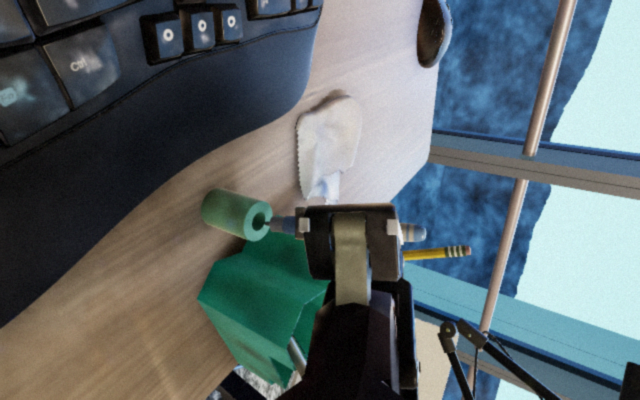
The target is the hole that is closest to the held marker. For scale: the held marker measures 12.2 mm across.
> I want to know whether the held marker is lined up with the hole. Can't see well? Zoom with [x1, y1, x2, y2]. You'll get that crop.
[230, 180, 330, 280]
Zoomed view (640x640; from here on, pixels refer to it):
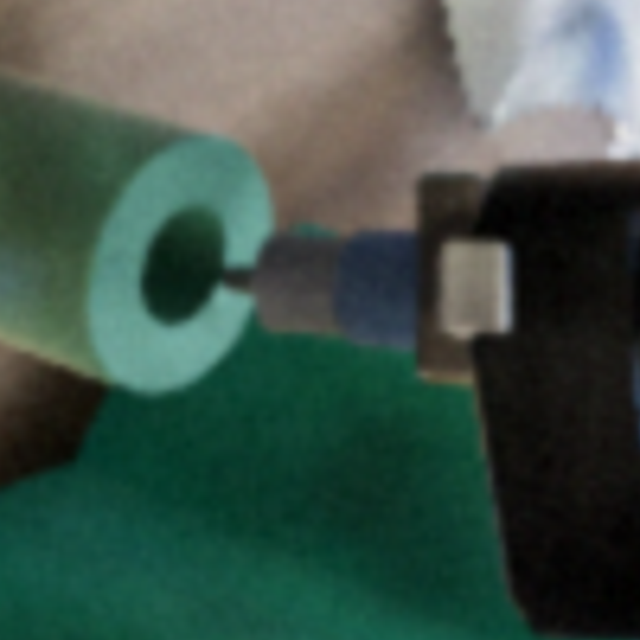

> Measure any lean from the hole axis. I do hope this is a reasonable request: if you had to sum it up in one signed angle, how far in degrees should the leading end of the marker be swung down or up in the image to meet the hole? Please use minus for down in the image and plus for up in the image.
+14°

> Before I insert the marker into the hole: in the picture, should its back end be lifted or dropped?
Dropped

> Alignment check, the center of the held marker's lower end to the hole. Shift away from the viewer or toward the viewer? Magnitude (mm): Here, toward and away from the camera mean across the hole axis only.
away, 1.6 mm

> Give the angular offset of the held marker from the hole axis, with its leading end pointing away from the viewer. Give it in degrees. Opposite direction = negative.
-7

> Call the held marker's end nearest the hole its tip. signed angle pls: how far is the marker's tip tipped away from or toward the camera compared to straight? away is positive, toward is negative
-7°

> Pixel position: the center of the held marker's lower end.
[221, 277]

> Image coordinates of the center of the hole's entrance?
[184, 265]

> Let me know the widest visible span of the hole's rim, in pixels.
125 px

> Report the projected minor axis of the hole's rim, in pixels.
78 px

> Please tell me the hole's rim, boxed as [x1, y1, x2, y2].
[140, 205, 226, 325]

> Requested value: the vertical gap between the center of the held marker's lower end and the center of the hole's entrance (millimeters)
6.5 mm

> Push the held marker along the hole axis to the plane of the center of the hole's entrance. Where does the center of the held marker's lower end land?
[176, 261]
